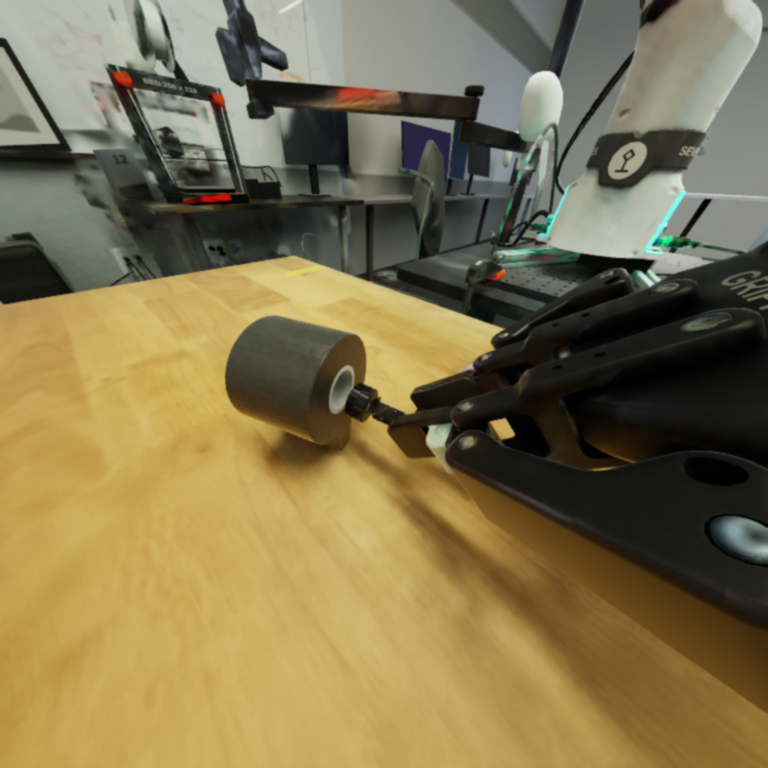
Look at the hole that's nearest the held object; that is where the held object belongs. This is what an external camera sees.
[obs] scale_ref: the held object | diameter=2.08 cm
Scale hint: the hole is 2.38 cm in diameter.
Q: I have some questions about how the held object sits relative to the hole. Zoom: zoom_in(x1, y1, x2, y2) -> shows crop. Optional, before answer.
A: zoom_in(310, 340, 410, 440)
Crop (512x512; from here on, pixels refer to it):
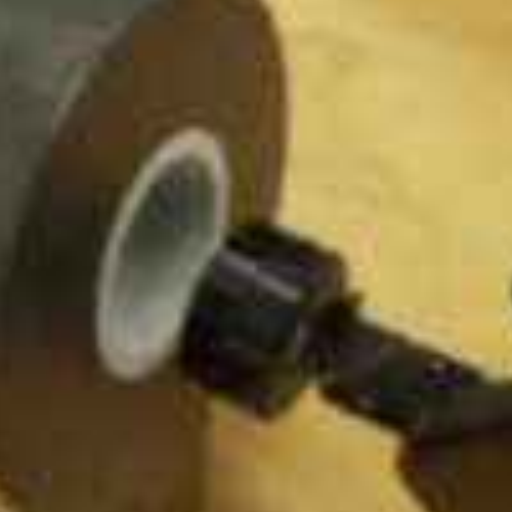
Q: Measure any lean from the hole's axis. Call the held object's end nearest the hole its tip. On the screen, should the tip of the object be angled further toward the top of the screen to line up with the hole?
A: No
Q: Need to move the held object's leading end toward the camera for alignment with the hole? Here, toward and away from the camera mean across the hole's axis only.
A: Yes
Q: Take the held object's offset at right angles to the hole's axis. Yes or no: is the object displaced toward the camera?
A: No
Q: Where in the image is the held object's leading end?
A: (224, 301)
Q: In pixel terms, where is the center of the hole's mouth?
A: (167, 255)
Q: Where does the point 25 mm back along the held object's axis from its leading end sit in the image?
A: (416, 387)
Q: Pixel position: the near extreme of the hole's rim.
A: (122, 239)
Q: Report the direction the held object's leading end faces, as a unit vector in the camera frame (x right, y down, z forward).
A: [-0.88, -0.36, 0.29]
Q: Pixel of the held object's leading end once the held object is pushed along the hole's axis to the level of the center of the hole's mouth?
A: (178, 286)
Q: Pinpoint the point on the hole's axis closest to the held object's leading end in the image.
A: (214, 269)
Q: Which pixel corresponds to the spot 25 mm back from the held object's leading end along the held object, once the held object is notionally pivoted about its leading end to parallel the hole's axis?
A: (425, 365)
